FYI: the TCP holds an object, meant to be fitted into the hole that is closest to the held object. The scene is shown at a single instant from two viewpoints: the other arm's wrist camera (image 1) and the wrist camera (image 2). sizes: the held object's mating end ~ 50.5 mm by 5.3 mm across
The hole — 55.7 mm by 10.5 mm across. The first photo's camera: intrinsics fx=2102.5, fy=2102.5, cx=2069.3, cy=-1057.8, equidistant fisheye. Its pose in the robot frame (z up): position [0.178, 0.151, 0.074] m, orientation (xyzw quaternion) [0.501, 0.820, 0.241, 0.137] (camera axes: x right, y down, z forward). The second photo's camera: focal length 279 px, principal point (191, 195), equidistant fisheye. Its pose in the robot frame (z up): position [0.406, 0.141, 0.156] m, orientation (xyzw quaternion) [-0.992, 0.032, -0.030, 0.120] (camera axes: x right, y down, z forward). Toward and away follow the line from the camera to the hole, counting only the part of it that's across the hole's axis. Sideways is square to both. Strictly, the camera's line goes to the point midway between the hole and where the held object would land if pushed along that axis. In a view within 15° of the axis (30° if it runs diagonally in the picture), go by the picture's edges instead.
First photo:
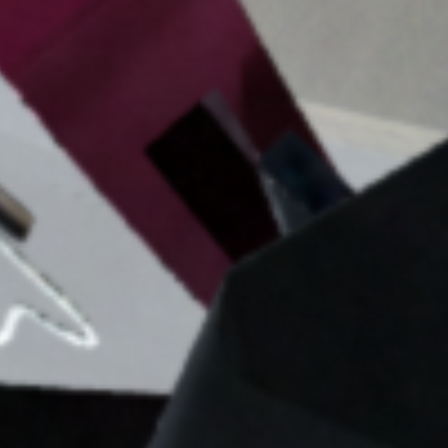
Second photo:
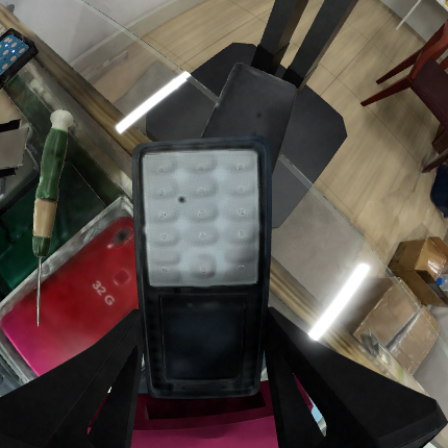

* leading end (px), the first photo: (297, 224)
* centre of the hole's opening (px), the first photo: (244, 209)
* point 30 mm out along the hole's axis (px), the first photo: (440, 428)
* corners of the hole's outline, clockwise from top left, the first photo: (141, 150), (216, 87), (329, 255), (271, 308)
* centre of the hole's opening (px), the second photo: (205, 407)
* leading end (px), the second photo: (203, 395)
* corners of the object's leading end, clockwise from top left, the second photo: (152, 391), (253, 389), (255, 396), (150, 398)
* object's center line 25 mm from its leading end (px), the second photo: (202, 355)
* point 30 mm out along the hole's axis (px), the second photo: (203, 364)
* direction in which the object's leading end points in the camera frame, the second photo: [0.03, 1.00, 0.06]
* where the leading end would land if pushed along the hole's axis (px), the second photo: (203, 402)
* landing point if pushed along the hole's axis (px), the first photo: (267, 188)
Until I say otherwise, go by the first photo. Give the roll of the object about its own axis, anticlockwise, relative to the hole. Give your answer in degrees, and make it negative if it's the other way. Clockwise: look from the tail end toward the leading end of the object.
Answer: -5.8
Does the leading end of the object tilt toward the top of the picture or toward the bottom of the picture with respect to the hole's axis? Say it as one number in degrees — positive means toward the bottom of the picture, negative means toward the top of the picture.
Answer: 5.4
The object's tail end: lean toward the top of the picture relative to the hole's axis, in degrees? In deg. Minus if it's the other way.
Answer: 5.4
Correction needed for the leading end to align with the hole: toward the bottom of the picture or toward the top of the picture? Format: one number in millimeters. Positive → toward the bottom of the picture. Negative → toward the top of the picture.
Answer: 3.7
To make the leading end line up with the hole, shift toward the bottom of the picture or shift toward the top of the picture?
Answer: down
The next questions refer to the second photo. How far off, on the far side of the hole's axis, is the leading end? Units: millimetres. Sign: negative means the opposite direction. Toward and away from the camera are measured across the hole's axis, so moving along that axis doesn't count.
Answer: 3.6
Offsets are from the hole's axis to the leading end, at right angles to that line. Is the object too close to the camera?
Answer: No.
